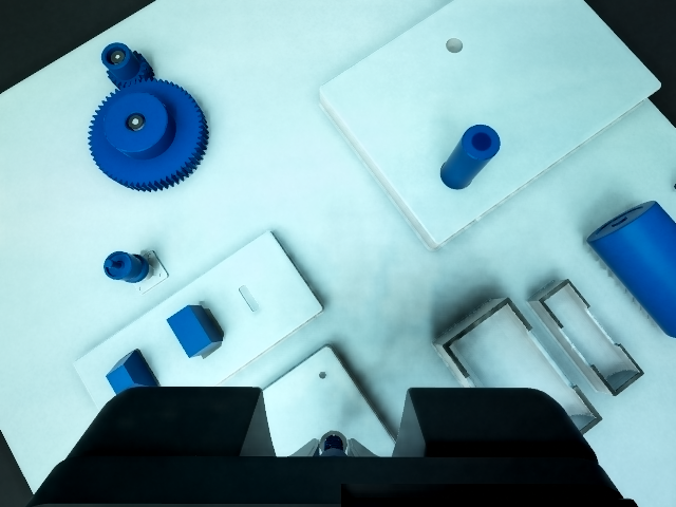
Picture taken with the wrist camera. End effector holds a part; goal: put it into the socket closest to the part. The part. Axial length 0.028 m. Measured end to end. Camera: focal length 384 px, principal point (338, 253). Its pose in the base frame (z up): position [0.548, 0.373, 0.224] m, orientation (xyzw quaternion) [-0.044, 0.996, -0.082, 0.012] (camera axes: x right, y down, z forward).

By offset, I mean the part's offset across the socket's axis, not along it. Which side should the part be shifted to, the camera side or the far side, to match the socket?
The far side, 4 mm.

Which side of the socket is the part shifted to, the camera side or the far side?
The camera side, 4 mm.

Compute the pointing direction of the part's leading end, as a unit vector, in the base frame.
[0.02, -0.05, -1.00]

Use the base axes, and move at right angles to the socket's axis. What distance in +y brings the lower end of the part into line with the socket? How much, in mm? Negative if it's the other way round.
4

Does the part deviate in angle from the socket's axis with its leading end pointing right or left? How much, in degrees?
left, 1°

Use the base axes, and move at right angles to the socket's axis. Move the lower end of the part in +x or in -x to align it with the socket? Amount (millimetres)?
0 mm

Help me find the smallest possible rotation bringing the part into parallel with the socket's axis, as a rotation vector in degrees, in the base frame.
[3, 1, 0]

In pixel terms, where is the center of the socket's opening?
(333, 444)

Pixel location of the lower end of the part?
(333, 444)

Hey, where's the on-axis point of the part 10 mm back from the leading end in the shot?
(333, 454)

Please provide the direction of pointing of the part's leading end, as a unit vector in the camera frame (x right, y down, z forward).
[0.00, 0.12, 0.99]

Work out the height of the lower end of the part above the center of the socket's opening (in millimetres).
12 mm

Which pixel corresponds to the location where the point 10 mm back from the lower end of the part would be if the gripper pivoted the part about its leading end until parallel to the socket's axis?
(332, 452)

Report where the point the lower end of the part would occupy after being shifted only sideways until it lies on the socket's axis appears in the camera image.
(332, 454)

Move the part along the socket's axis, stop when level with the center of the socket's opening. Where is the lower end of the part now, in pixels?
(334, 436)
